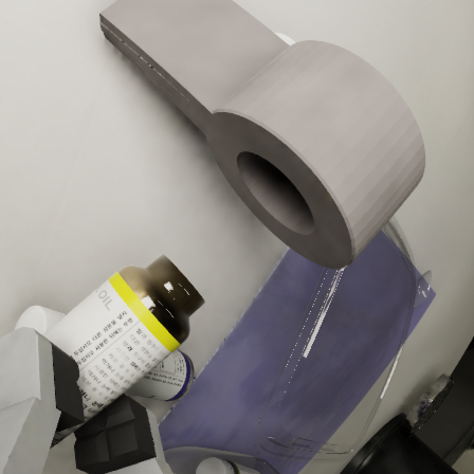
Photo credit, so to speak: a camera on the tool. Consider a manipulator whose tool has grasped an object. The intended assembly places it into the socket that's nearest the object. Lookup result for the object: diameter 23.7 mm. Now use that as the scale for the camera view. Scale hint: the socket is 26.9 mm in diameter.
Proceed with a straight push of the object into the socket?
No. Shift the object 2 mm closer to the camera. Then push it straight in.

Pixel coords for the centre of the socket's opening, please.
(274, 194)

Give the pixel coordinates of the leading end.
(183, 278)

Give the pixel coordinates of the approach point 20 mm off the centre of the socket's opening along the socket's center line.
(217, 247)

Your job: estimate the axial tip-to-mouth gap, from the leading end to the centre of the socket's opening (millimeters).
31 mm

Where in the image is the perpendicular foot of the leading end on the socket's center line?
(184, 277)

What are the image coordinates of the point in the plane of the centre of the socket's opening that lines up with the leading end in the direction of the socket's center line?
(272, 195)

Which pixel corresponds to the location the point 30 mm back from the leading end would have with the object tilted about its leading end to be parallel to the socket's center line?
(89, 358)

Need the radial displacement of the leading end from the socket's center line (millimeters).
2 mm
